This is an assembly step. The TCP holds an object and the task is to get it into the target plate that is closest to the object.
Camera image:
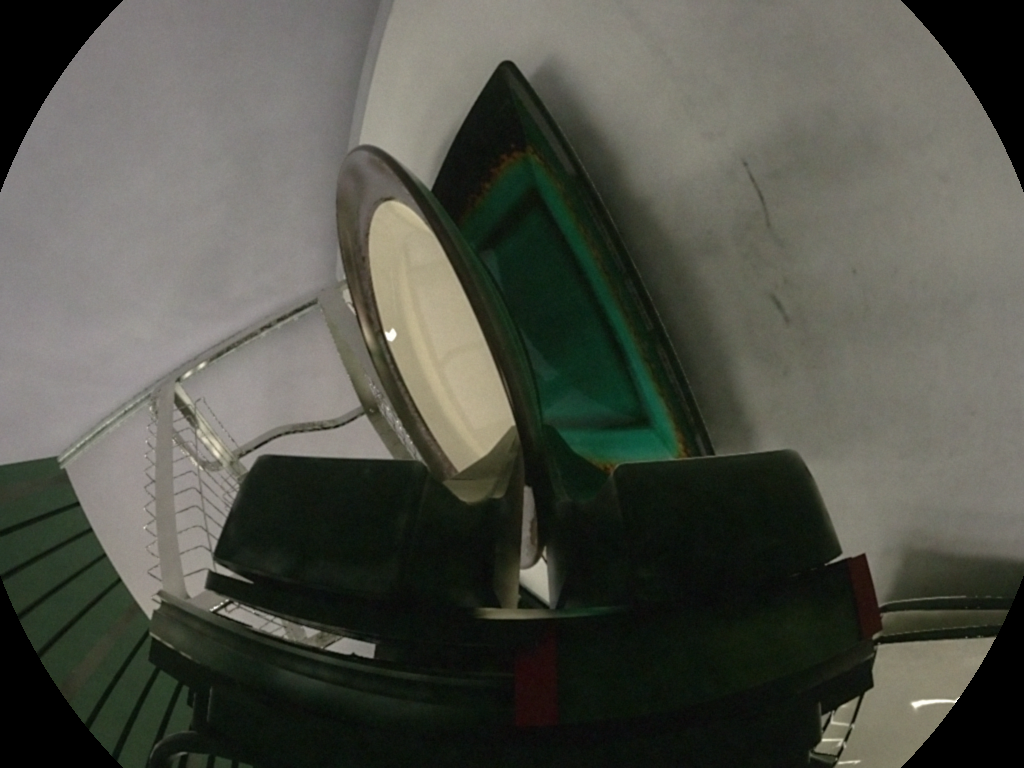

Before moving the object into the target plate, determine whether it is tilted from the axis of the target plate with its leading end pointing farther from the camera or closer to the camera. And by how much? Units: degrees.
closer, 0.8°

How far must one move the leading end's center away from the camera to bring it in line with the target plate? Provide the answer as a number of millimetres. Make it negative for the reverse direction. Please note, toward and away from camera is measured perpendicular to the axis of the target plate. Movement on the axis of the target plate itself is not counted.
-6

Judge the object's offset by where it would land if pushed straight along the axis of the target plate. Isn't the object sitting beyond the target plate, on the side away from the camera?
Yes

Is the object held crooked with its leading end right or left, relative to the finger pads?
right

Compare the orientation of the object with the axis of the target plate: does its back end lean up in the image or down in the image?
up

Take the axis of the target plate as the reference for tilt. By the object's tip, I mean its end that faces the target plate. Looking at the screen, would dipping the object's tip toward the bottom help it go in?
No

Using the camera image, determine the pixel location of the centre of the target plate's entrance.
[518, 354]

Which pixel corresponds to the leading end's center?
[458, 352]

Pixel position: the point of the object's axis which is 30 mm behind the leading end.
[408, 373]

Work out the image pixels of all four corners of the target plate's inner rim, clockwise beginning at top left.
[516, 92], [716, 523], [518, 475], [410, 266]

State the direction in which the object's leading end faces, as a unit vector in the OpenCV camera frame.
[0.82, -0.40, 0.42]

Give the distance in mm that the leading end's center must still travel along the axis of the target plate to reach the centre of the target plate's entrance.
29 mm

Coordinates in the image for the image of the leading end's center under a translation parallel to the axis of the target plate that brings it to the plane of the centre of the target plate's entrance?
[500, 330]

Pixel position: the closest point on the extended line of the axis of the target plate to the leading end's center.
[476, 377]
